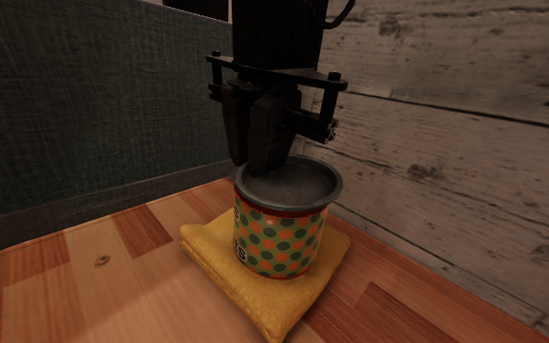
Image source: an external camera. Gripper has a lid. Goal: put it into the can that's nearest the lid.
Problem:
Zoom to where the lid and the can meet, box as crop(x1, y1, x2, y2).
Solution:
crop(200, 90, 380, 270)
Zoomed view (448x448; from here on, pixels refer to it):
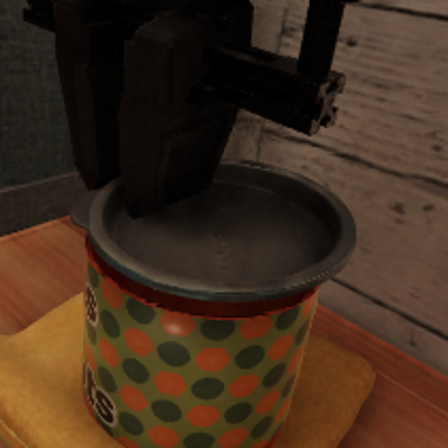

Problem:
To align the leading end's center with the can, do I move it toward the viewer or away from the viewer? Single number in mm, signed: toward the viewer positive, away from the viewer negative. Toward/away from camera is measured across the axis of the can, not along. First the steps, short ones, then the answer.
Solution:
Leading end at (219, 233), can at (205, 242)
Gap along the axis ≈ 5.7 mm
Pushed straight in, it lands at (216, 252)
Its miss has a component of 8.5 px toward the viewer
Scale that way ≈ 1.94 px/mm
Offset = 8.5 / 1.94 = 4.4 mm
=> -4.4

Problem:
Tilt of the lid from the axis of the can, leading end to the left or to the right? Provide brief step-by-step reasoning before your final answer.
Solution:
Leading end at (219, 233)
10 mm back along its center line: (221, 199)
If it were straight, that would be at (224, 198)
The difference has a component of 2.9 px to the left
At about 4.06 px/mm, that's 2.9 / 4.06 = 0.7 mm
Its tail end leans asin(0.7 / 10) = 4° that way, so its leading end points to the right
=> right

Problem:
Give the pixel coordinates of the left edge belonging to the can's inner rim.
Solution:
(93, 225)

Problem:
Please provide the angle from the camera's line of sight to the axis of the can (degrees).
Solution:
60 deg
